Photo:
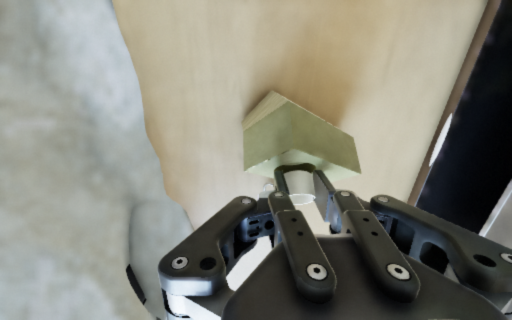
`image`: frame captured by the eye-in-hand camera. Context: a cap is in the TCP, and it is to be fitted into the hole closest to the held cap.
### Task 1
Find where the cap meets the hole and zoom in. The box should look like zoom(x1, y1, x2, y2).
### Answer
zoom(240, 120, 340, 220)
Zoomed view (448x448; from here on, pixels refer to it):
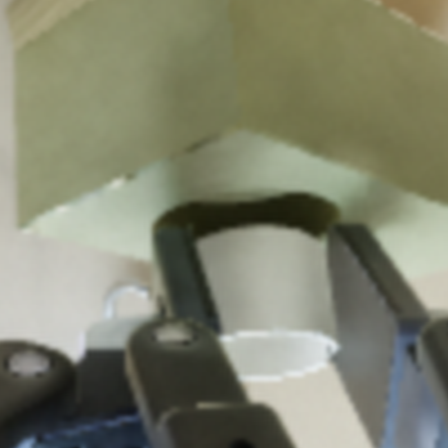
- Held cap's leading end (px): (249, 255)
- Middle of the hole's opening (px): (245, 224)
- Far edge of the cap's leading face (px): (252, 283)
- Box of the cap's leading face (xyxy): [175, 223, 324, 283]
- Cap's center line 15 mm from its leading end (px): (258, 337)
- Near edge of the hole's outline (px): (241, 191)
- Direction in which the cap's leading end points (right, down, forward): [-0.02, -0.88, 0.48]
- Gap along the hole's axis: 3.2 mm
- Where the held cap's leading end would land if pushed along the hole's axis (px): (247, 238)

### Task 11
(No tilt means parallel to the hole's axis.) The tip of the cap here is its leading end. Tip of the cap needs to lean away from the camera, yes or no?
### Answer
No

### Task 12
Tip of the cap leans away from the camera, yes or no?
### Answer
Yes

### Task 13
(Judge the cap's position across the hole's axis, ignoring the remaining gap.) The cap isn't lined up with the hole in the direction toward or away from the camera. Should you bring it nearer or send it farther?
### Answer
Nearer

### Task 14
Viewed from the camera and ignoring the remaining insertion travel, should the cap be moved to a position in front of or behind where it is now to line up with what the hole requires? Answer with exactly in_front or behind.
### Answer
in_front
